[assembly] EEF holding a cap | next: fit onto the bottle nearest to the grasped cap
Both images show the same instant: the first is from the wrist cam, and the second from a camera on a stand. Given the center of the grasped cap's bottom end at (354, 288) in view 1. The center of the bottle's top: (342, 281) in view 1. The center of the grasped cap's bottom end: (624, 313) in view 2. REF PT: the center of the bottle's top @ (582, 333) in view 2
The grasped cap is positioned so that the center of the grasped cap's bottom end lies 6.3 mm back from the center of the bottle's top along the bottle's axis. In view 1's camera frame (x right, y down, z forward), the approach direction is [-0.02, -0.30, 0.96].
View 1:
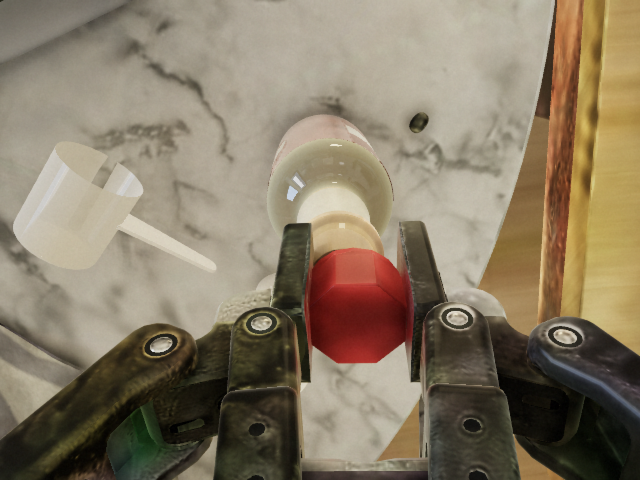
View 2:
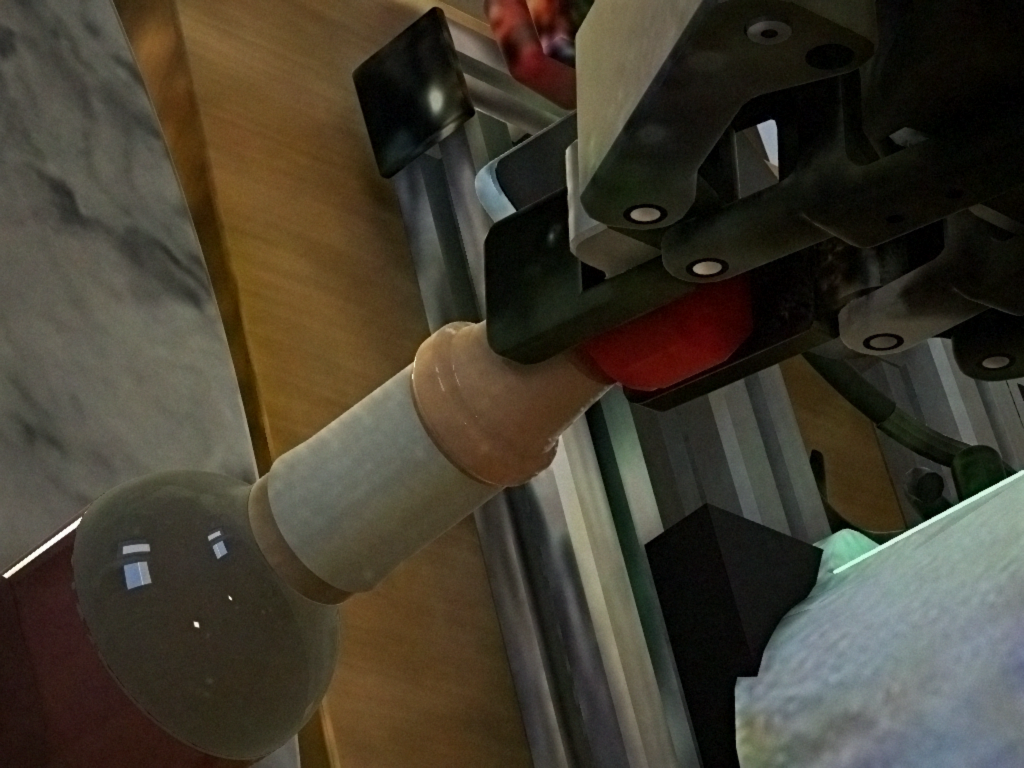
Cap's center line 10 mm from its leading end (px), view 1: (355, 313)
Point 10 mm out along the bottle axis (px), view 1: (344, 296)
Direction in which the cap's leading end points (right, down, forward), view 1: [0.01, -0.51, 0.86]
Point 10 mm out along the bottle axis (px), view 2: (631, 297)
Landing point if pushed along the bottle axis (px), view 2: (593, 336)
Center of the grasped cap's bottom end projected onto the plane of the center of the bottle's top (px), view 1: (352, 279)
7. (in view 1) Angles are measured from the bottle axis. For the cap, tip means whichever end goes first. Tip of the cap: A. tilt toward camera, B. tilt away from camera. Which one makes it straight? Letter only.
B
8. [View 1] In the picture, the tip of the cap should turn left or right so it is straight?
left
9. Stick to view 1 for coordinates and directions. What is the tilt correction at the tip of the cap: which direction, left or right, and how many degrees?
Left, 5°
